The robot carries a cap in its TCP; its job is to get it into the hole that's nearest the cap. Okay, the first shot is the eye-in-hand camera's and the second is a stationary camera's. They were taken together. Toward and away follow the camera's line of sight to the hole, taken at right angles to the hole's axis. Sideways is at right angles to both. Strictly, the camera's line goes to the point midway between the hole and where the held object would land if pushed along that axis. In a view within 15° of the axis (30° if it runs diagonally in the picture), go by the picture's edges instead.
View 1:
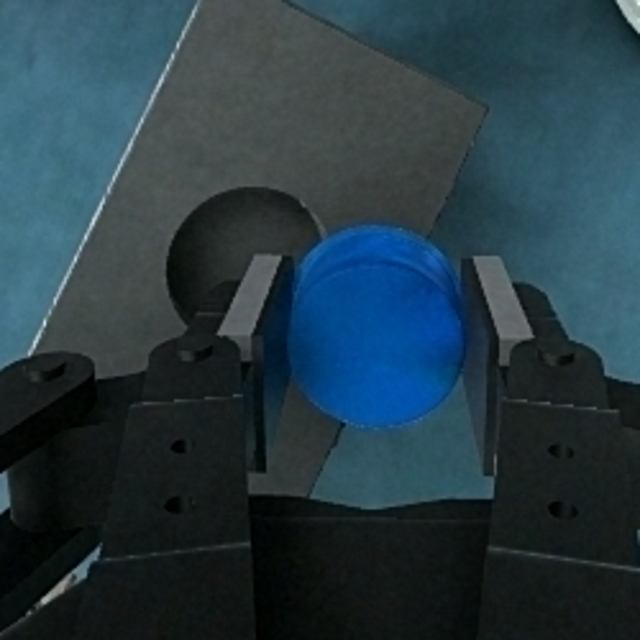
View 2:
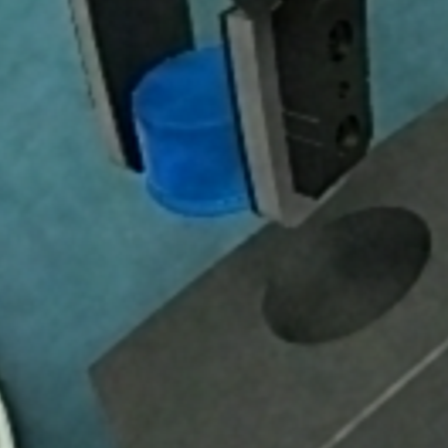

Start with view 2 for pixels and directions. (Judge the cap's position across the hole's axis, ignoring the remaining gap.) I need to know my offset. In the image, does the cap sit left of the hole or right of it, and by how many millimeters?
Left of it, 8.4 mm
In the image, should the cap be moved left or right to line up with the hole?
Right
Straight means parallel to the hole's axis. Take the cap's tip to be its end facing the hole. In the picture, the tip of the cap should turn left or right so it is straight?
right
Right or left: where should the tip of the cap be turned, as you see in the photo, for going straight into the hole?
right
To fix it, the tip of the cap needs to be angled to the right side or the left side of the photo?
It needs to be angled to the right side.
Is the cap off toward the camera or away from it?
away
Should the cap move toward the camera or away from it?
toward
